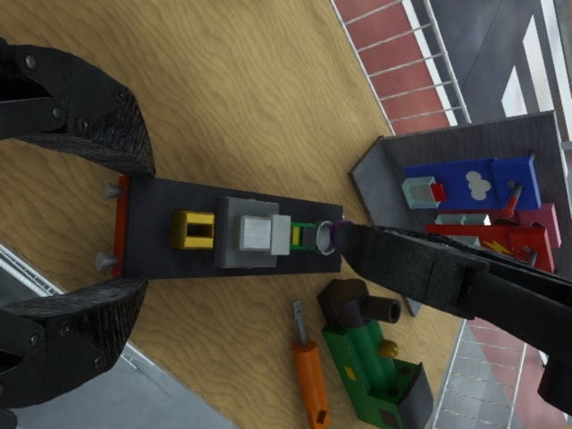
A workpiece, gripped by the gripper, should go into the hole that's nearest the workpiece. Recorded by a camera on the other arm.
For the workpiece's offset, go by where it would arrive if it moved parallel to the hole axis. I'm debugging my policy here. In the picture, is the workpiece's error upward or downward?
Upward
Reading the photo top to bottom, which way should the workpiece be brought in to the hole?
Toward the bottom
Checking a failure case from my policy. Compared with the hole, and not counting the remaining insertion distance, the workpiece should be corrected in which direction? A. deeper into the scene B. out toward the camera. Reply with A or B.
B
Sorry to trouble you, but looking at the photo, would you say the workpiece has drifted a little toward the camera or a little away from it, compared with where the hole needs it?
away
